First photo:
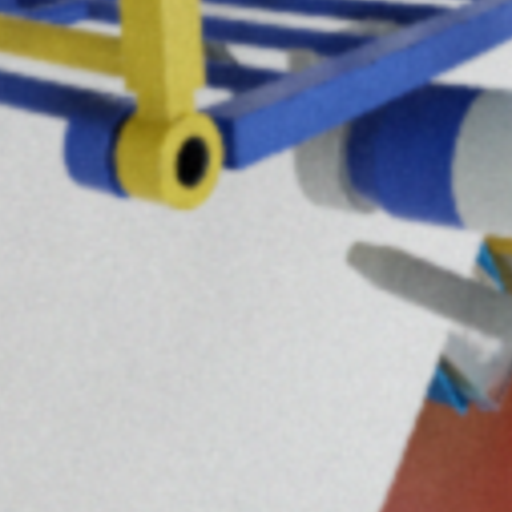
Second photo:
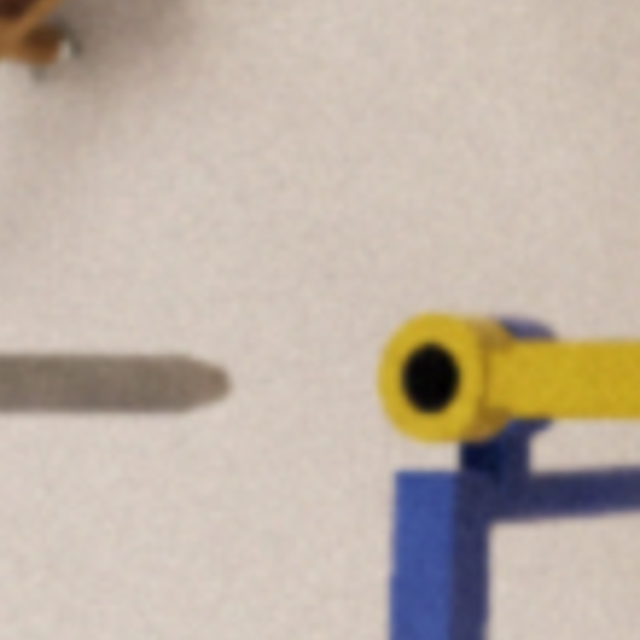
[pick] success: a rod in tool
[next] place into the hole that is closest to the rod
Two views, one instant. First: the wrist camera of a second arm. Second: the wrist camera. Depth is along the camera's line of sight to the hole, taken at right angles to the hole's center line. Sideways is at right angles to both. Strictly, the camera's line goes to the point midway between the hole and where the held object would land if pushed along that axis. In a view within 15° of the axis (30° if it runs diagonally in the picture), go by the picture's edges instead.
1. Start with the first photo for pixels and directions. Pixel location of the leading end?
(353, 253)
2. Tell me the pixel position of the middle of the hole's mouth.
(192, 162)
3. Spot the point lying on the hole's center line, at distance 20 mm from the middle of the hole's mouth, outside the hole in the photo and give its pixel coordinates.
(316, 186)
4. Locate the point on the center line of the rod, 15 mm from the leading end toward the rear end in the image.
(455, 297)
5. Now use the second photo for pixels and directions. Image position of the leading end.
(220, 384)
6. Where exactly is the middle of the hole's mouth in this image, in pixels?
(429, 378)
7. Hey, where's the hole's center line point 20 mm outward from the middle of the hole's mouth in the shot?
(317, 379)
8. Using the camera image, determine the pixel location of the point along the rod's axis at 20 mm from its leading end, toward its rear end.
(59, 383)
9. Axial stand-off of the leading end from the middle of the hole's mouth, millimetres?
25 mm
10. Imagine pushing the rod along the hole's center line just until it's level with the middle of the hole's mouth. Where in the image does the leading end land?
(361, 383)
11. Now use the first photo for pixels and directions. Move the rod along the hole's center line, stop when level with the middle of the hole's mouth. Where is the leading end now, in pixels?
(199, 220)
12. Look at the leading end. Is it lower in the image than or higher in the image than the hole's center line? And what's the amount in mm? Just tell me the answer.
lower, 8 mm
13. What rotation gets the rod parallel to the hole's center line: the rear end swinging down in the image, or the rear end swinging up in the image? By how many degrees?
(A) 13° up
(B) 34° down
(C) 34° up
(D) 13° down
A
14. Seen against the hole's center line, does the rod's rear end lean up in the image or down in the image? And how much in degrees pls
down, 13°
